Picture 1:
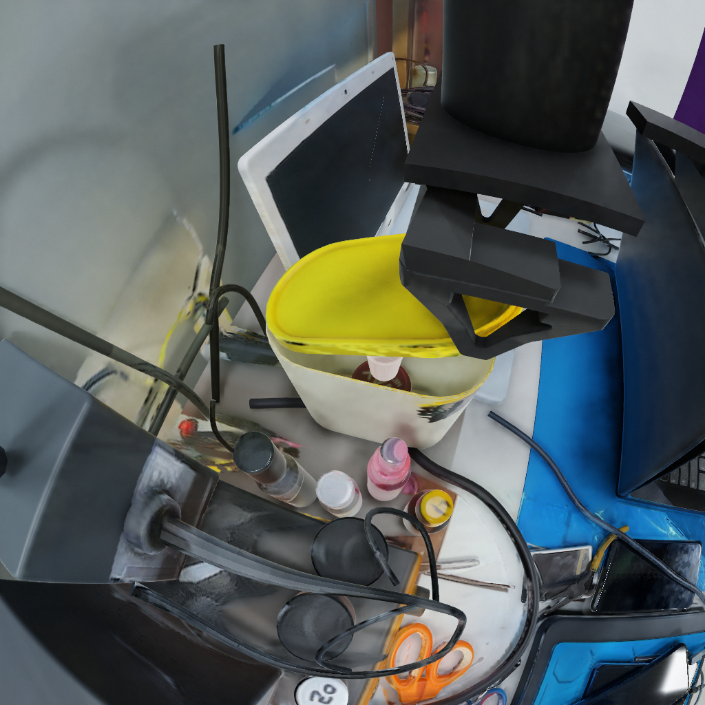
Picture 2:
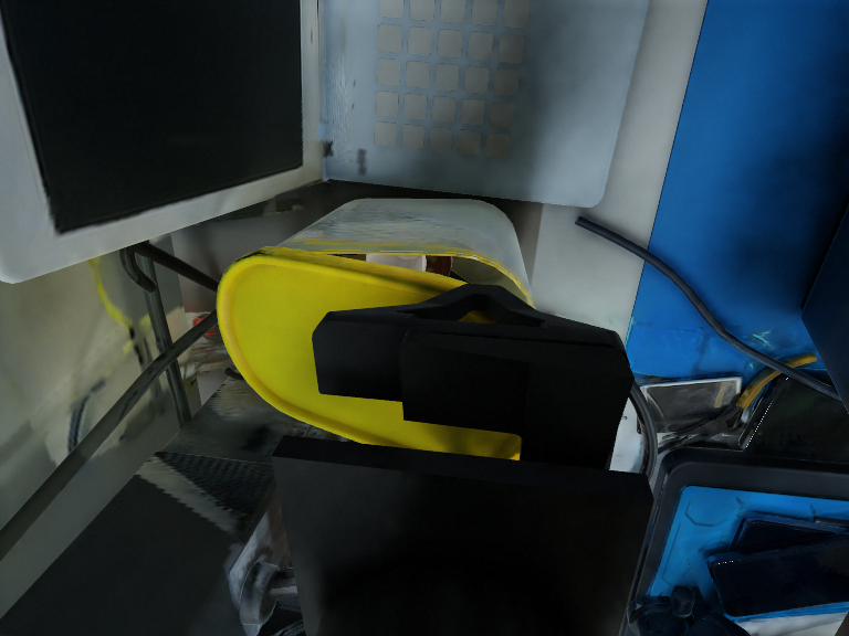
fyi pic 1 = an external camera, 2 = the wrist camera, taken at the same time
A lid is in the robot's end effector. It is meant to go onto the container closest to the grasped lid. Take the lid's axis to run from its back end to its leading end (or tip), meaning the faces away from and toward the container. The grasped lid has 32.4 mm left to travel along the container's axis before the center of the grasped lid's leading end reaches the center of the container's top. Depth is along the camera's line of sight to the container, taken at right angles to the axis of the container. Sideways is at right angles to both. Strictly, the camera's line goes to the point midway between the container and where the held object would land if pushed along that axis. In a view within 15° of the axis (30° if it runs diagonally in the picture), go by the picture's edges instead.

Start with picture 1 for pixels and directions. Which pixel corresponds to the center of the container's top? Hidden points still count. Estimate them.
[379, 329]

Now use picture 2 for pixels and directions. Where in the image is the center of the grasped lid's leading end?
[364, 352]

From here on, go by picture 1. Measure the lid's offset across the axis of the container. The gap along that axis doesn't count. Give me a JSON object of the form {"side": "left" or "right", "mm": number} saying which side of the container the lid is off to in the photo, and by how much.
{"side": "right", "mm": 2.6}

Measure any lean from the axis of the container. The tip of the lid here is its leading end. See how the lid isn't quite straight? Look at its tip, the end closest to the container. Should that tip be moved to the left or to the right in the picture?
Left

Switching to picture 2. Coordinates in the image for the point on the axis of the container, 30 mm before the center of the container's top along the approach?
[362, 358]

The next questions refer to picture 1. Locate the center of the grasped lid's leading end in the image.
[384, 294]

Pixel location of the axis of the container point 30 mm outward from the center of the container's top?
[379, 301]

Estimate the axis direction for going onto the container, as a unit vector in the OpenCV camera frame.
[0.05, 0.50, 0.86]

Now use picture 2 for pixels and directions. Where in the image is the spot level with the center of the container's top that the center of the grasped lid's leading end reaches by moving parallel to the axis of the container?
[380, 321]

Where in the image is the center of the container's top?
[377, 328]

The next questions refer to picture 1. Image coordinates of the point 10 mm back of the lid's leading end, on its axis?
[378, 283]

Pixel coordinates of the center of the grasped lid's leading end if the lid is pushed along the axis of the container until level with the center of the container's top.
[383, 324]

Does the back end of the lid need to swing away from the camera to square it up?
No

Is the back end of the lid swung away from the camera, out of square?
Yes

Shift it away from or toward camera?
Toward

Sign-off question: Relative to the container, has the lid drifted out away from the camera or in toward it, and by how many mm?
Out away from the camera, 3.8 mm
